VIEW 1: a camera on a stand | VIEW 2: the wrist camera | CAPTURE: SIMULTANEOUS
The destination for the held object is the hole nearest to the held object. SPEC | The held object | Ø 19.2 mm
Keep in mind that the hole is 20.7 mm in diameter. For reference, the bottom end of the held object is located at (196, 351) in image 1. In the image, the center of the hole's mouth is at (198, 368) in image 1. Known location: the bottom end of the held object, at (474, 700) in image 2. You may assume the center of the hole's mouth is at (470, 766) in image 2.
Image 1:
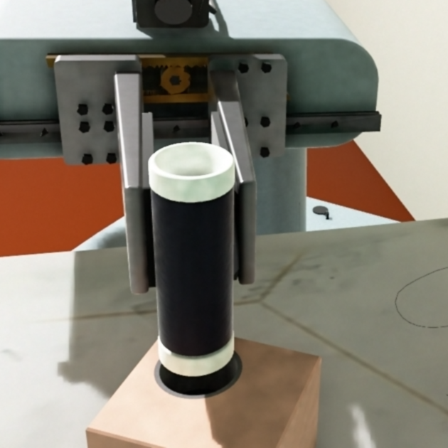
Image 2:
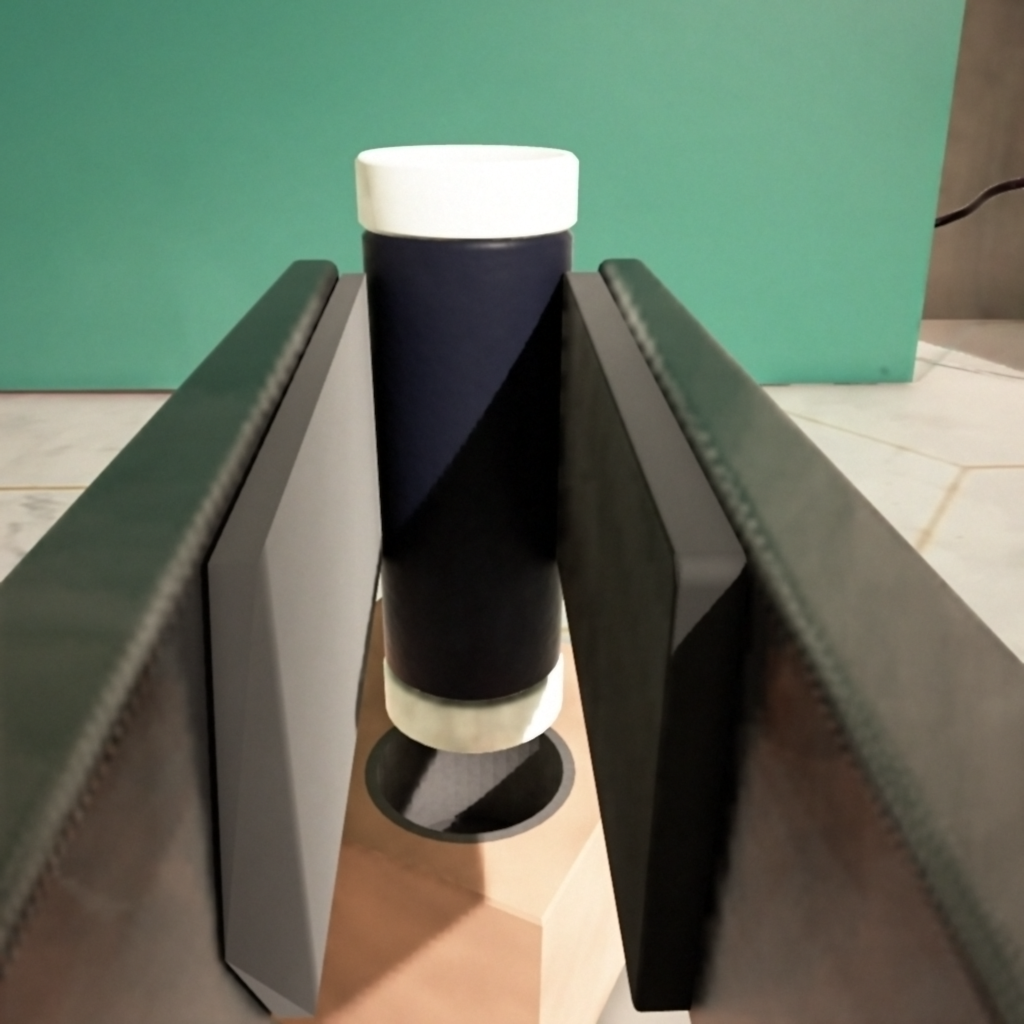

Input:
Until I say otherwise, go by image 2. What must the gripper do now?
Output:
Move the held object 2.1 mm towards the camera. Then push it straight in.
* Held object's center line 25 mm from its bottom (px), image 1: (194, 274)
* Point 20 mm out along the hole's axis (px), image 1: (196, 308)
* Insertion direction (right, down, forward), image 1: [-0.07, 0.89, 0.44]
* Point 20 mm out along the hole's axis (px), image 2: (469, 612)
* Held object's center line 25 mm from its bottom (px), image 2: (471, 492)
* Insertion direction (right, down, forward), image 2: [-0.01, 0.90, 0.43]
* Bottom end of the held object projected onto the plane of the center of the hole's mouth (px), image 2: (474, 754)
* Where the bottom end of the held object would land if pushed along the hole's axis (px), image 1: (197, 373)
